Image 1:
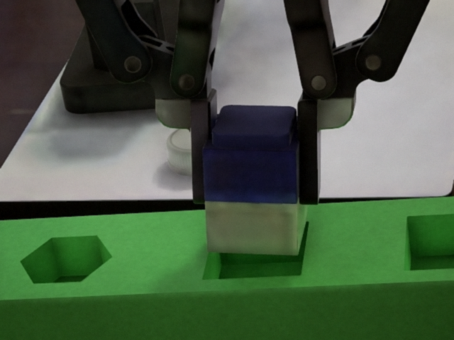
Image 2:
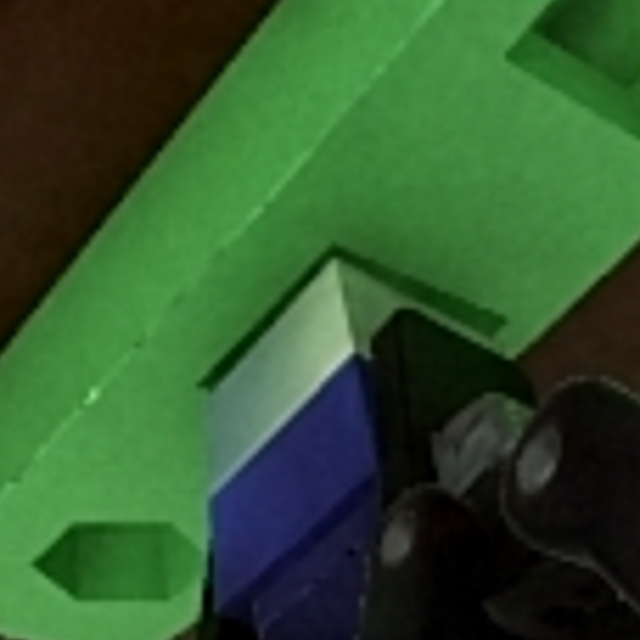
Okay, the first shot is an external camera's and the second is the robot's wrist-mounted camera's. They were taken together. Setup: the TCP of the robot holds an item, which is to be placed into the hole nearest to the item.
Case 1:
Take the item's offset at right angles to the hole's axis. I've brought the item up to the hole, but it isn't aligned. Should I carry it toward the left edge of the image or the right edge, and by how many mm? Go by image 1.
The left edge, 1.5 mm
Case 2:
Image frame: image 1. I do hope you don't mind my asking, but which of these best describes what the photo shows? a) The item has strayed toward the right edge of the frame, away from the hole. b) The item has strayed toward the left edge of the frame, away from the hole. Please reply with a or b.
a
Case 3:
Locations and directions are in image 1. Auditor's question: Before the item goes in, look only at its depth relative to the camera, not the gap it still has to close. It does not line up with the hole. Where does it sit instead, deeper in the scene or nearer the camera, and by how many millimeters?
Deeper in the scene, 1.8 mm
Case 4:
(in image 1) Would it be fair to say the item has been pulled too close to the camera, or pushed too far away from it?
pushed
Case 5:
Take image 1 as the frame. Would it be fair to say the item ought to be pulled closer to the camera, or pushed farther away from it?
pulled
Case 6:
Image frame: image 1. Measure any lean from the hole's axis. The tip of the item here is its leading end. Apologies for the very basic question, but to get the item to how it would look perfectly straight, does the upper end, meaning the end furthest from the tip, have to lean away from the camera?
No
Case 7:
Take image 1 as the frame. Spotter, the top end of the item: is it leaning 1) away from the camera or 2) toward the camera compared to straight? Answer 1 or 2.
1
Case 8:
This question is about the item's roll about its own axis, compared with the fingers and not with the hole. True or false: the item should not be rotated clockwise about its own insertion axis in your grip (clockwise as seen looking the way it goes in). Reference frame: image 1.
True
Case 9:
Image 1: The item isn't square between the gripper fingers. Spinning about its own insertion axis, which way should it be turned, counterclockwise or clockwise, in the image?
counterclockwise
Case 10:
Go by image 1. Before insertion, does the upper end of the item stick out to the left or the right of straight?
right
